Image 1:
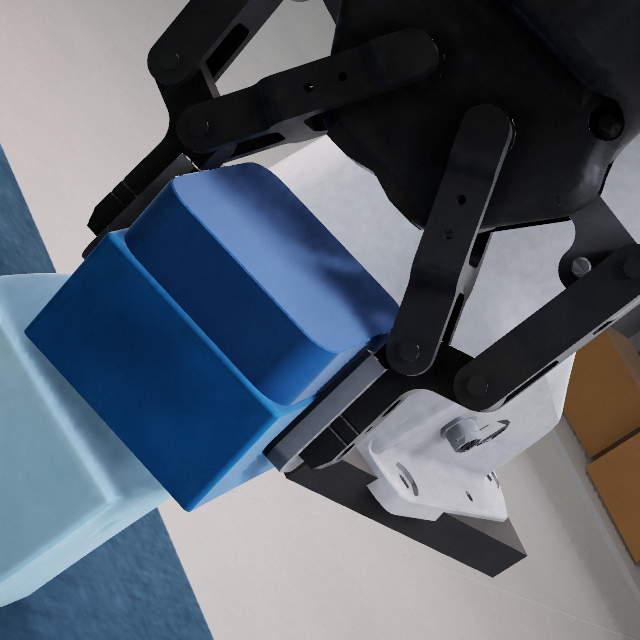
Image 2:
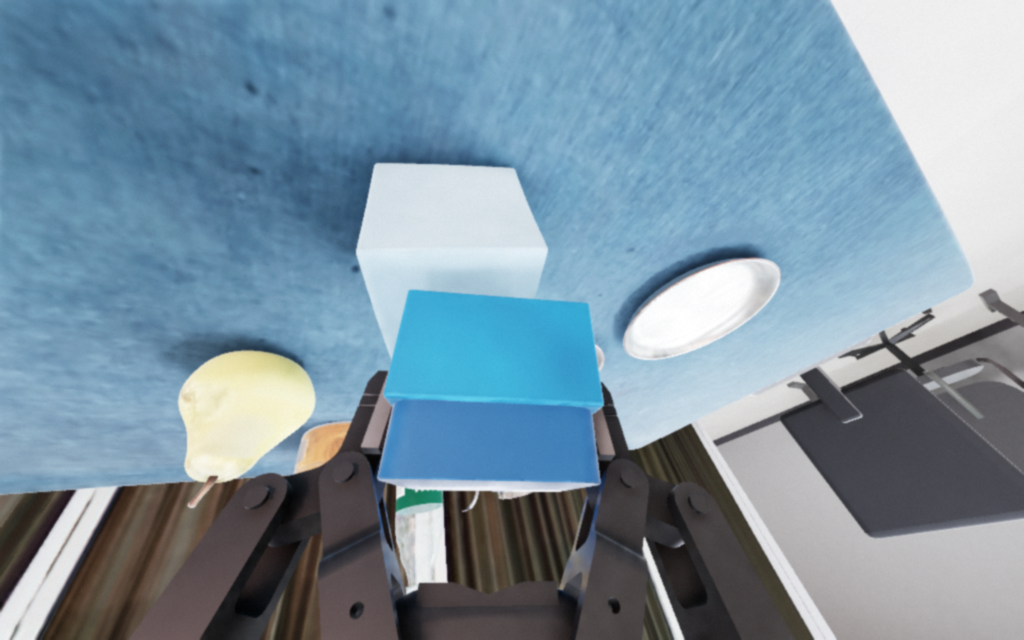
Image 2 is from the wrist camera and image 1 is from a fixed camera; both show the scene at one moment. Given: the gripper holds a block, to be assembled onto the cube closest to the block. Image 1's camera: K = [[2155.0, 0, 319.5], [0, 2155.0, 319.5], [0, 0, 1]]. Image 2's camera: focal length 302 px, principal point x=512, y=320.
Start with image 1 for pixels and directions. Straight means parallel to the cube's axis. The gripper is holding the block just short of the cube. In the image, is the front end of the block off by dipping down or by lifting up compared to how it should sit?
down
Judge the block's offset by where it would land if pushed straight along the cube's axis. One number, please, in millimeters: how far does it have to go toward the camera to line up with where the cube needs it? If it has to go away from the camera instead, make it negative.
-4.5 mm
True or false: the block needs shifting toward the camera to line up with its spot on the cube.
False
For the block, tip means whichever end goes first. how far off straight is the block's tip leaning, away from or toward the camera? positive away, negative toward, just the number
+7°
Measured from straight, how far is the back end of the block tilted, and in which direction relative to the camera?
7°, toward the camera
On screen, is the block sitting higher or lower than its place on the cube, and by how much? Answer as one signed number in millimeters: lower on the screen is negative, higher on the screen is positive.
-14.0 mm
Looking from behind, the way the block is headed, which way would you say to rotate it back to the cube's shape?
Clockwise.
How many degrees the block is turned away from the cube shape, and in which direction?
2° counterclockwise
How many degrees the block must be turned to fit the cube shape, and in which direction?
2° clockwise
